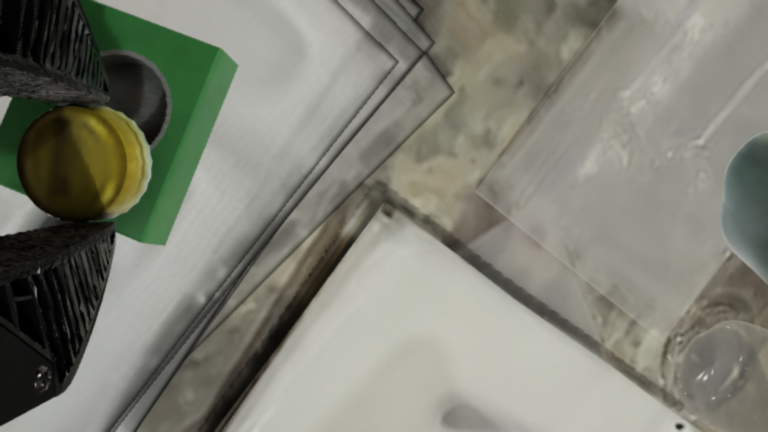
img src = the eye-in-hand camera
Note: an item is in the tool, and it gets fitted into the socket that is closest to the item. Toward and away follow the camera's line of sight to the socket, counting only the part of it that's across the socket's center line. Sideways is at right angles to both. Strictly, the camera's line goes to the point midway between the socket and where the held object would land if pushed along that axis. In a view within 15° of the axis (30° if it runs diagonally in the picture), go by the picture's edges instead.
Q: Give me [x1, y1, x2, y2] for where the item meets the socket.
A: [0, 10, 410, 420]
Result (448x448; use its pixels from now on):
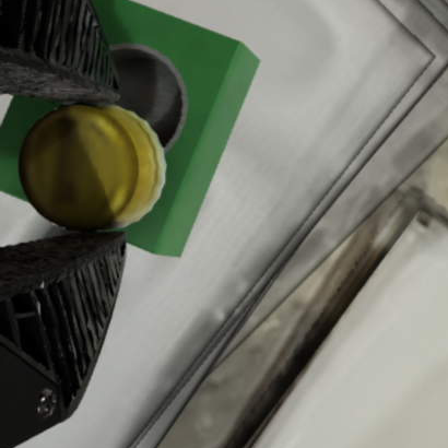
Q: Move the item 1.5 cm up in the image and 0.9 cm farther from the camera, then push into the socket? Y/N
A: No. Tilt the item's tail end 8 degrees up in the image and 4 degrees farther from the camera, pivoting on its leading end. Then make that move, and guide it straight in.
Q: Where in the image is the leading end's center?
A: (105, 167)
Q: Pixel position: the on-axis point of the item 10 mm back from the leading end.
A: (85, 167)
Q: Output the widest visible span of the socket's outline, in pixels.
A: 118
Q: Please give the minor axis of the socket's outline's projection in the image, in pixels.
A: 112
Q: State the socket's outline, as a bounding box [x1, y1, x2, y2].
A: [67, 48, 182, 164]
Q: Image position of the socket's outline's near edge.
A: (177, 128)
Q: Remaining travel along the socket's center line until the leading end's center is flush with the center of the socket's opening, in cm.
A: 1.5 cm
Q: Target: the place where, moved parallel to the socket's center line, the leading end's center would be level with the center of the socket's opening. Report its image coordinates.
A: (132, 175)
